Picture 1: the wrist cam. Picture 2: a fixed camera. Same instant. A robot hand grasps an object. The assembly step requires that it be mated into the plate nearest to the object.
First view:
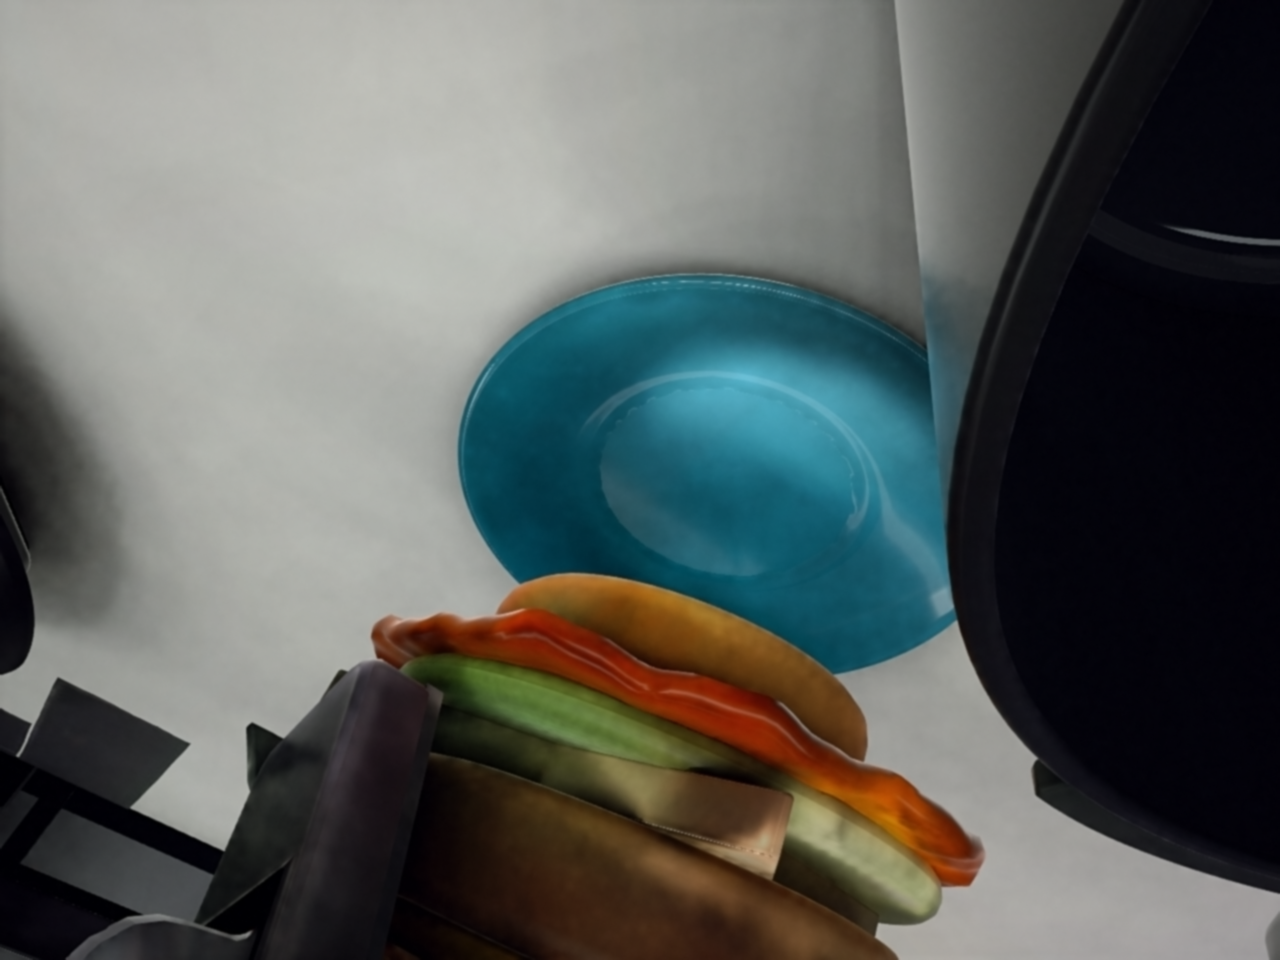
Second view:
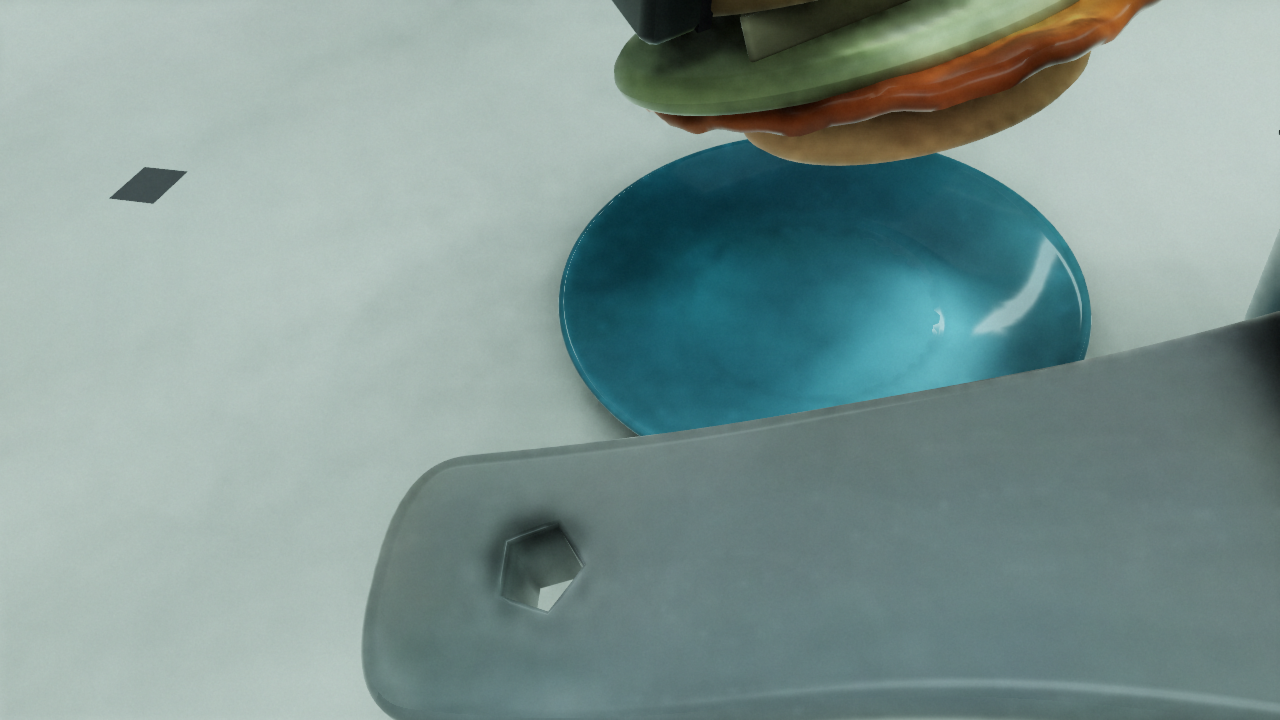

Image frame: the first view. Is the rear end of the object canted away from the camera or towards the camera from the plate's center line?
away

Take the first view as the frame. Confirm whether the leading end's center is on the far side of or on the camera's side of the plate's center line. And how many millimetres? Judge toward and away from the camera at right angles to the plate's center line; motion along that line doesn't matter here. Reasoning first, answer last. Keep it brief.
The first view: leading end at (683, 660), plate at (717, 524)
The second view: leading end at (907, 97), plate at (808, 275)
Let g be the gap along the axis, d the offset away from the first view's camera, and s the offset to the right in the first view
s ≈ -0.7 mm
In the first view it looks 19.5 mm out along the axis: 0.73 g + 0.69 d = 19.5
In the second view it looks 13.2 mm across the axis (right is positive): -0.98 d - 0.18 s = 13.2
Solving: g = 39.3 mm, d = -13.3 mm
Final answer: camera's side, 13.3 mm

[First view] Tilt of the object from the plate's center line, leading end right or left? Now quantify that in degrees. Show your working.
Leading end at (683, 660)
30 mm back along its center line: (605, 884)
If it were straight, that would be at (636, 878)
The difference has a component of 31.1 px left
At about 8.51 px/mm, that's 31.1 / 8.51 = 3.7 mm
Its rear end leans asin(3.7 / 30) = 7° that way, so its leading end points right
Final answer: right, 7°
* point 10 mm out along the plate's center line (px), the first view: (709, 565)
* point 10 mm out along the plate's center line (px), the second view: (811, 234)
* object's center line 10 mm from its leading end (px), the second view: (899, 33)
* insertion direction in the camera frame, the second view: [0.09, 0.68, 0.73]
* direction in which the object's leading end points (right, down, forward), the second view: [0.29, 0.79, 0.54]
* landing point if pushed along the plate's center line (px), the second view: (878, 284)
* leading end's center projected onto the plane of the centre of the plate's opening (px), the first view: (724, 471)
